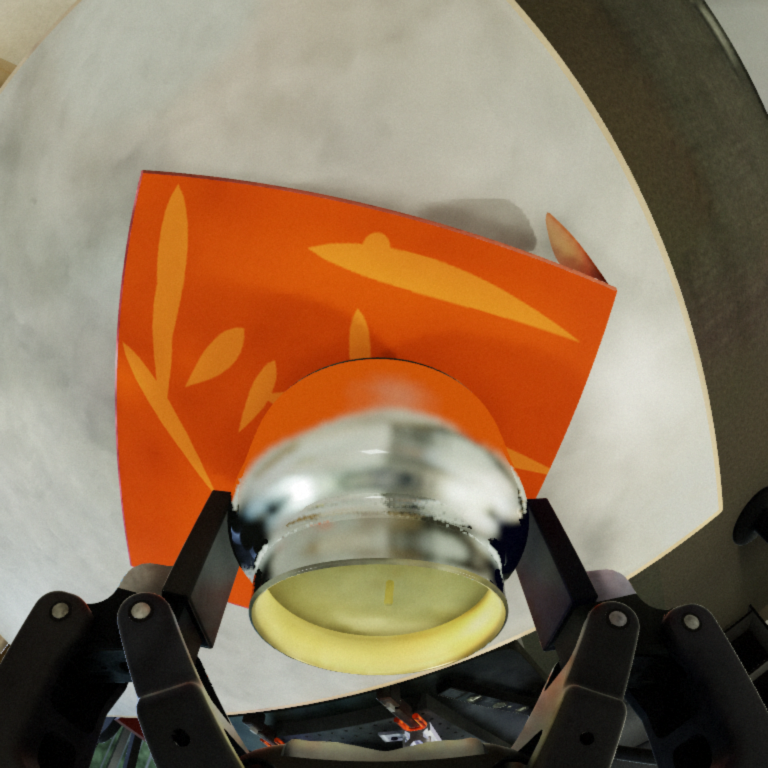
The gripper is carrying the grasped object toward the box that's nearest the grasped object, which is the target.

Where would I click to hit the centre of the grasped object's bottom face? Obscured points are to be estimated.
(378, 465)
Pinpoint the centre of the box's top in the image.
(427, 495)
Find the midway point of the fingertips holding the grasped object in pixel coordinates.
(377, 509)
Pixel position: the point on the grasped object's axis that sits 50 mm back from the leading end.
(378, 596)
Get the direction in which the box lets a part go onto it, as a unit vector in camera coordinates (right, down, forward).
[0.00, -0.31, 0.95]
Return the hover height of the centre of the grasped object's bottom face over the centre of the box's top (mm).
26.2 mm
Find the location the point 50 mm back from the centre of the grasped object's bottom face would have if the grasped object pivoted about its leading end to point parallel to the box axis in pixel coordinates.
(374, 573)
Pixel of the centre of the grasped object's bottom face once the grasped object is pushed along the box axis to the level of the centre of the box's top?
(379, 432)
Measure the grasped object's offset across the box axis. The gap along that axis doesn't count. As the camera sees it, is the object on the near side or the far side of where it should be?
the near side
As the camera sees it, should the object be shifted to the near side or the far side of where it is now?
the far side
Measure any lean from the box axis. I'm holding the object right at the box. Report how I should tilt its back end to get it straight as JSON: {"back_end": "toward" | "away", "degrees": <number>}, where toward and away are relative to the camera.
{"back_end": "toward", "degrees": 10}
